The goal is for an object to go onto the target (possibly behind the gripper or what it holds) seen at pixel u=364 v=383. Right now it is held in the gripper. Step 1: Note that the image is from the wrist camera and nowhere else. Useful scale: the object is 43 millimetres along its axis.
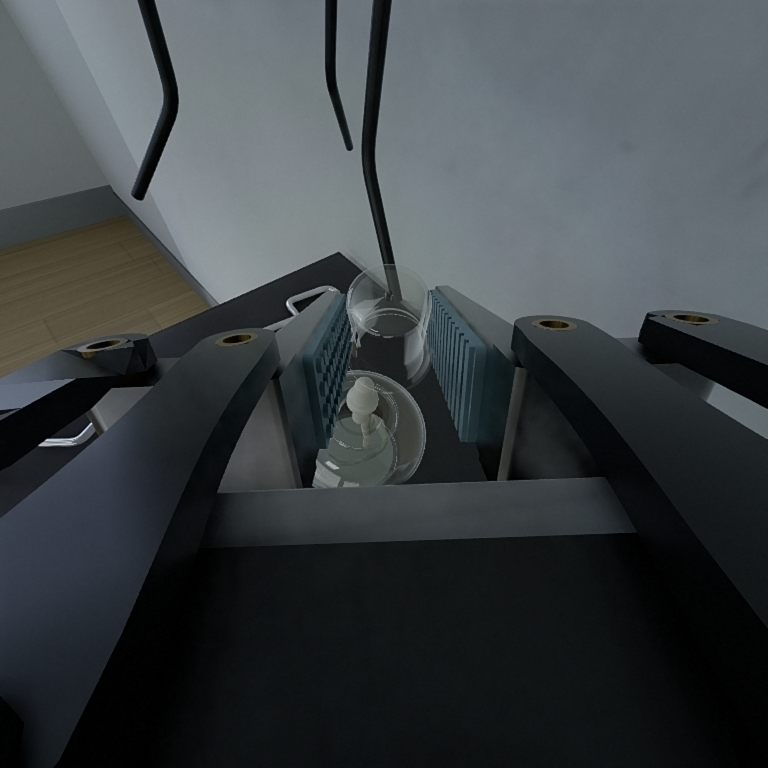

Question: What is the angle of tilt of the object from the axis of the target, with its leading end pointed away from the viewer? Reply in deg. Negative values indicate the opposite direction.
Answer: 16

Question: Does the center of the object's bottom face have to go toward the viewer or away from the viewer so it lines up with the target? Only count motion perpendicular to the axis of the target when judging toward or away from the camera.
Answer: away

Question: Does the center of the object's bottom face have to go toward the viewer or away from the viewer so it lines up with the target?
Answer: away

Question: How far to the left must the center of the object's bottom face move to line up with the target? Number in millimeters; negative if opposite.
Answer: 9

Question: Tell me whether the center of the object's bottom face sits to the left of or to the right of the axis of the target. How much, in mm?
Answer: 9 mm right

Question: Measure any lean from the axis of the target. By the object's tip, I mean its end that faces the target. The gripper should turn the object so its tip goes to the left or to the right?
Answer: So the tip goes to the left.

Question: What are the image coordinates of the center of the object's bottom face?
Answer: (389,352)

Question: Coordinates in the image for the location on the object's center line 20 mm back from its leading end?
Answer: (389,330)

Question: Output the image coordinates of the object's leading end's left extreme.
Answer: (347,346)

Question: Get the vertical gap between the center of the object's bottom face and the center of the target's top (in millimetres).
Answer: 38

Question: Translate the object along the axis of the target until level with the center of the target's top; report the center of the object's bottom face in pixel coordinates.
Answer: (379,398)

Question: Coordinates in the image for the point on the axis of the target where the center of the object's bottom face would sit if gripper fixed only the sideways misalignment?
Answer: (371,335)

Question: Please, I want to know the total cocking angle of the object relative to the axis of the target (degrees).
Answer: 17
